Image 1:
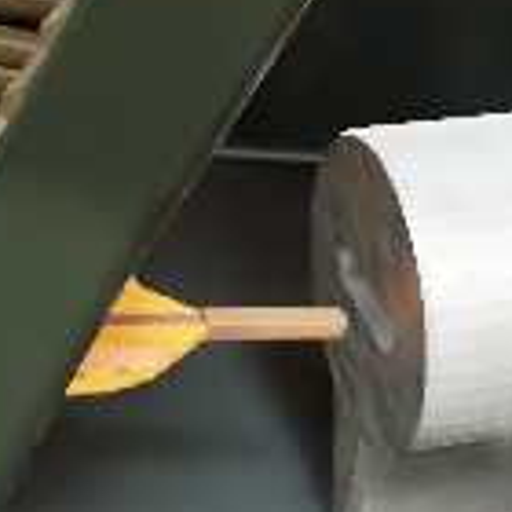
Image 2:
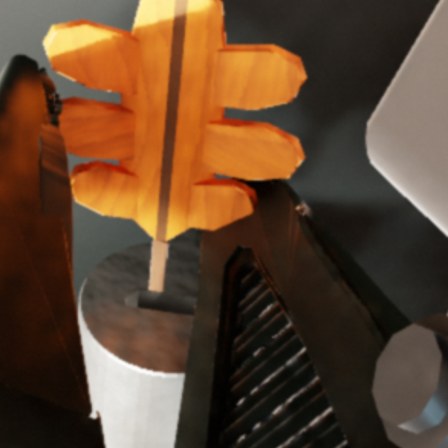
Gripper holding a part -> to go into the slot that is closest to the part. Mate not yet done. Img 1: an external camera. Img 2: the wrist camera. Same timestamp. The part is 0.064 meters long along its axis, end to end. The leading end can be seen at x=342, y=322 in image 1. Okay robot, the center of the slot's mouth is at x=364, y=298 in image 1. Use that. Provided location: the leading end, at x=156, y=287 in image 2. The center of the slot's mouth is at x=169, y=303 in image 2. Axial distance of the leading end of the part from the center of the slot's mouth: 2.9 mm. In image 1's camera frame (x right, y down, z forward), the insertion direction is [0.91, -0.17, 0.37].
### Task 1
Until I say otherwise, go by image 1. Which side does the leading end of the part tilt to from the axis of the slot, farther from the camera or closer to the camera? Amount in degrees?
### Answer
Farther, 6°
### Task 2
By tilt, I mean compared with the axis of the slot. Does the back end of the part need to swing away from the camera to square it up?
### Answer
Yes
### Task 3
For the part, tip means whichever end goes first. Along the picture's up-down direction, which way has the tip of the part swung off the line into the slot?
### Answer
Downward
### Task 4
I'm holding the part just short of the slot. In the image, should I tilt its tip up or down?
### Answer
Up
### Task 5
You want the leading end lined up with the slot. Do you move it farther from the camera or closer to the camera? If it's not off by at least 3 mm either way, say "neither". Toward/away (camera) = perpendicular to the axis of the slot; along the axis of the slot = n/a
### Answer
neither
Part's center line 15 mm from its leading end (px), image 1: x=177, y=324
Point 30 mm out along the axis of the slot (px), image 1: x=23, y=346
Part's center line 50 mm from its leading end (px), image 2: x=177, y=58
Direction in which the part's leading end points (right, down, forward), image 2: [-0.06, 0.72, 0.69]
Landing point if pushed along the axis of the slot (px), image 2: x=155, y=300
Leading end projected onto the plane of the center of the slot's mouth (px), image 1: x=373, y=317
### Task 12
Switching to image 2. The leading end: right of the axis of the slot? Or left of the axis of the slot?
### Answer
Left
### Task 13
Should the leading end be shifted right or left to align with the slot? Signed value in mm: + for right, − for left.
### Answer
2.4
